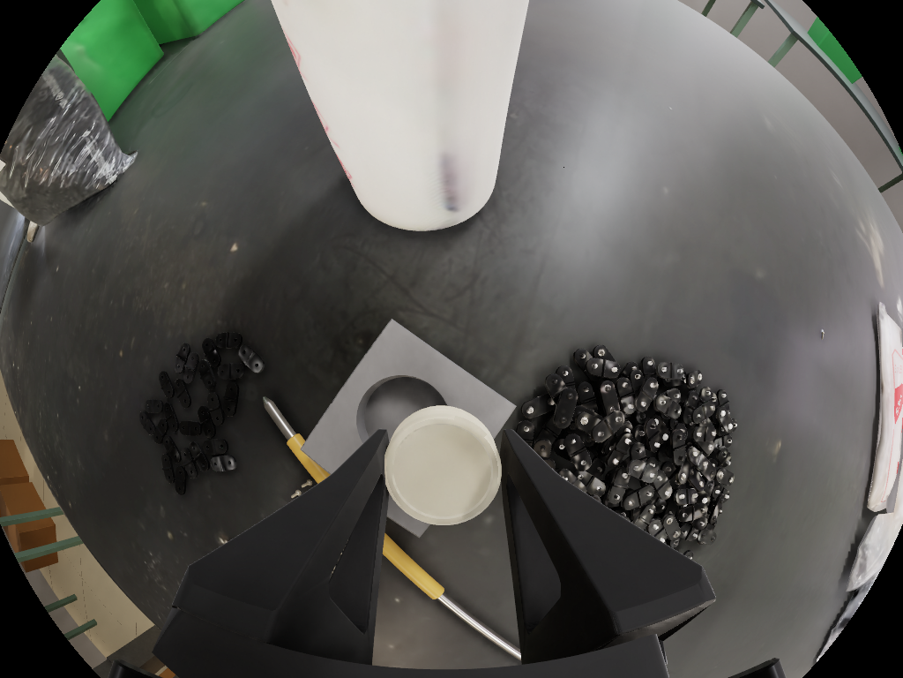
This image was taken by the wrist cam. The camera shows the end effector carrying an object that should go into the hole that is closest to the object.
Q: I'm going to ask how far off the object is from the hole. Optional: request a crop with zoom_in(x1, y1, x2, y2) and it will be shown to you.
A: zoom_in(360, 330, 670, 640)
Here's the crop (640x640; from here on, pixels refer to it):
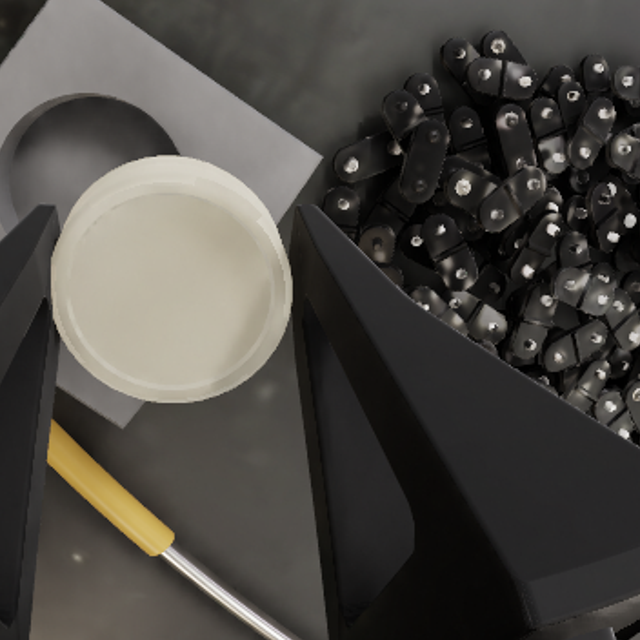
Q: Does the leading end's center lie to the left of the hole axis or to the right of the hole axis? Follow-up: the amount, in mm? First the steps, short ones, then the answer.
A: Leading end at (171, 262), hole at (88, 190)
Gap along the axis ≈ 26.6 mm
Pushed straight in, it lands at (173, 240)
Its miss has a component of 84.4 px to the right
Scale that way ≈ 4.52 px/mm
Offset = 84.4 / 4.52 = 18.7 mm
=> Right, 18.7 mm
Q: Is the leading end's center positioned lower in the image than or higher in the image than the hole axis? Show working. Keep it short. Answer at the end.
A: Leading end at (171, 262), hole at (88, 190)
Gap along the axis ≈ 26.6 mm
Pushed straight in, it lands at (173, 240)
Its miss has a component of 48.5 px toward the bottom of the picture
Scale that way ≈ 4.46 px/mm
Offset = 48.5 / 4.46 = 10.9 mm
=> Lower
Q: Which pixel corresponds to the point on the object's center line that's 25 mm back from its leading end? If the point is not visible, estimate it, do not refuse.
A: (169, 295)
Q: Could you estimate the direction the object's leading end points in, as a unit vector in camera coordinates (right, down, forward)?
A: [-0.01, 0.15, 0.99]
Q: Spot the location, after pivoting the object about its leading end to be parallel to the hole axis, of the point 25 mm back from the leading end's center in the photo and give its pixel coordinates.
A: (169, 292)
